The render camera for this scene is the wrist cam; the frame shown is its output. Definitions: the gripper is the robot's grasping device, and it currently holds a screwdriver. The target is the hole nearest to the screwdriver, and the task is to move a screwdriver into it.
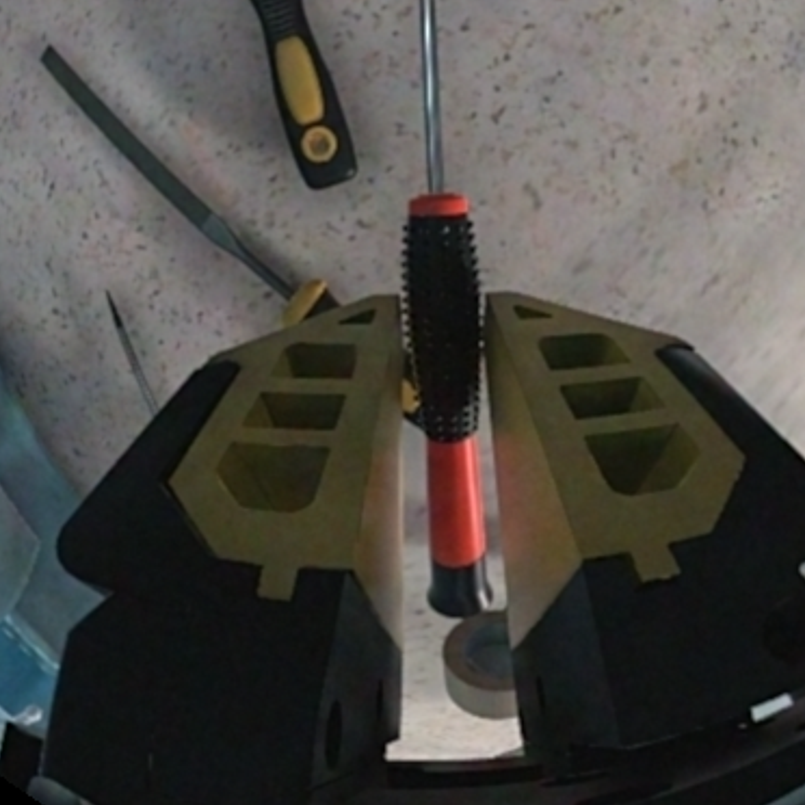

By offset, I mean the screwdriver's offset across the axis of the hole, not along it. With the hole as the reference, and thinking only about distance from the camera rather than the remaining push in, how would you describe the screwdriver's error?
Closer to the camera than the target
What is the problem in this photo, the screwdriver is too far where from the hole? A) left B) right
A
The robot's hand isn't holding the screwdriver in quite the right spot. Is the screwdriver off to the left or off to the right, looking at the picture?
It's off to the left.
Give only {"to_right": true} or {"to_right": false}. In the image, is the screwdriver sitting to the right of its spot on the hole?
{"to_right": false}
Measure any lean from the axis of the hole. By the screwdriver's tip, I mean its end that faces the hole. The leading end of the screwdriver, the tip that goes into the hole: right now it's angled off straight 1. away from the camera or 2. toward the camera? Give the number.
2
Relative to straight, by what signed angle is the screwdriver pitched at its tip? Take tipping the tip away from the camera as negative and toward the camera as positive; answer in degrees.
+4.4°
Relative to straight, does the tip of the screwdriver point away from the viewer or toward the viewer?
toward
